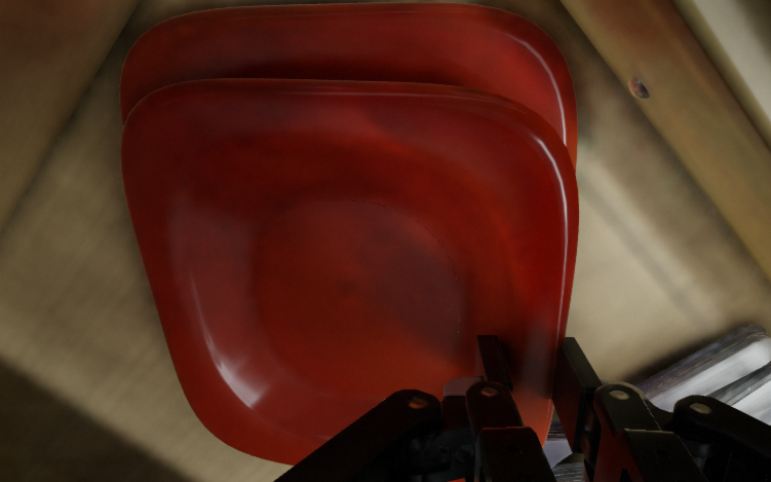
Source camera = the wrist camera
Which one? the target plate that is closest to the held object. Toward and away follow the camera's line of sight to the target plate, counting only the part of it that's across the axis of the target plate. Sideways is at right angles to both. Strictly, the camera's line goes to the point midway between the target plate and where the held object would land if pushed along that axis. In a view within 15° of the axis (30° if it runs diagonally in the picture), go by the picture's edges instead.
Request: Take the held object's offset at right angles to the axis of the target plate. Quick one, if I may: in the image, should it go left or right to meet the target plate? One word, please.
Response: left
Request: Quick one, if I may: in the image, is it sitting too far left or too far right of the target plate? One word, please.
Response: right
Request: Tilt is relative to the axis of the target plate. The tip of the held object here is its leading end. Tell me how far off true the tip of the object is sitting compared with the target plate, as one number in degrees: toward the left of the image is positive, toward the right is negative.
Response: -7.4°
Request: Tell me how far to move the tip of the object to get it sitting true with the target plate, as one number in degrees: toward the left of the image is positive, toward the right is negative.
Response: 7.4°
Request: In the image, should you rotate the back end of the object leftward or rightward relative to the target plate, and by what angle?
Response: Rightward, 7.4°
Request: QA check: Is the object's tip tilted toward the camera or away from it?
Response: The tip is tilted 4.5° toward the camera.
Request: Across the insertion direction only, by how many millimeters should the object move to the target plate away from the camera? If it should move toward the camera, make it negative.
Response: -14.2 mm
